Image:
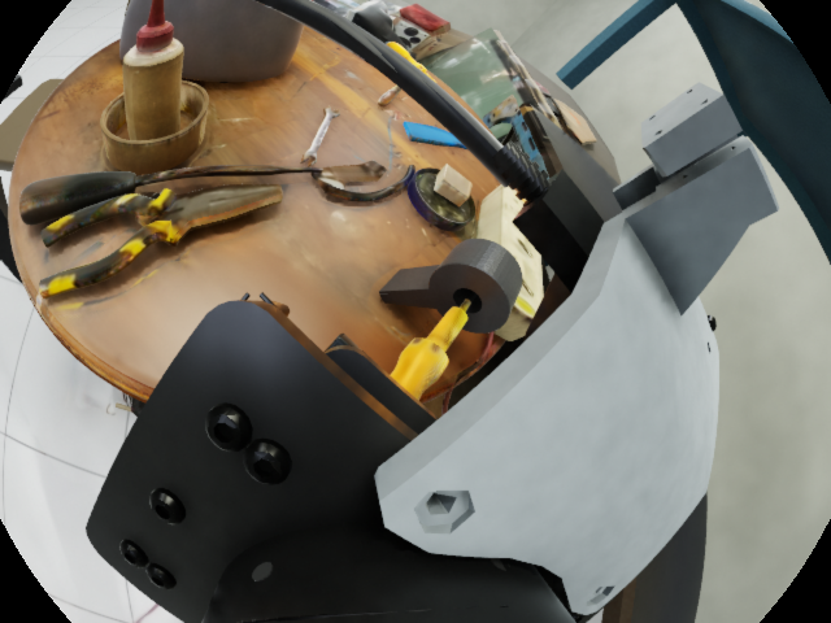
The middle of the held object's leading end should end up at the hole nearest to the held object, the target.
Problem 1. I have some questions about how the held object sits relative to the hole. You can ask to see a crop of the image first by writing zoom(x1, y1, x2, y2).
zoom(410, 280, 540, 410)
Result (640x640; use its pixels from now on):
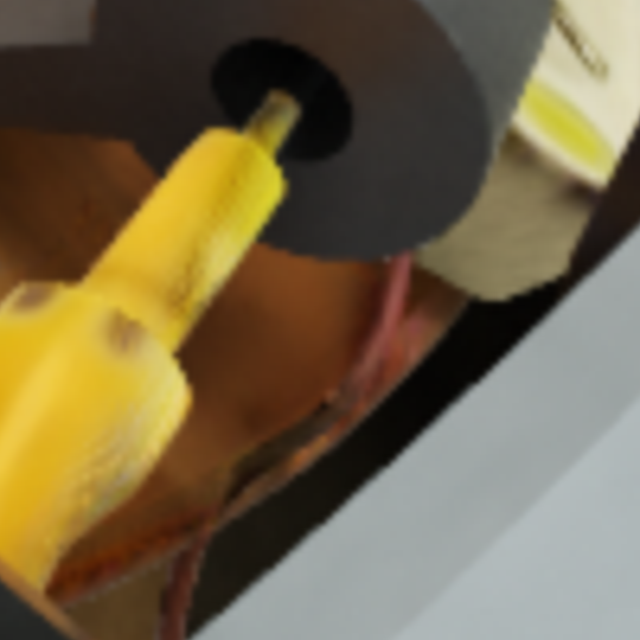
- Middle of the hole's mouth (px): (281, 102)
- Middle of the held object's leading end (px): (283, 107)
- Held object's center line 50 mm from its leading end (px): (47, 432)
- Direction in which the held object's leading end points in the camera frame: [0.54, -0.64, 0.55]
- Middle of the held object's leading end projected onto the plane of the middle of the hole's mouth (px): (284, 105)
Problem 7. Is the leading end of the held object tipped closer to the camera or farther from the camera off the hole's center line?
Closer
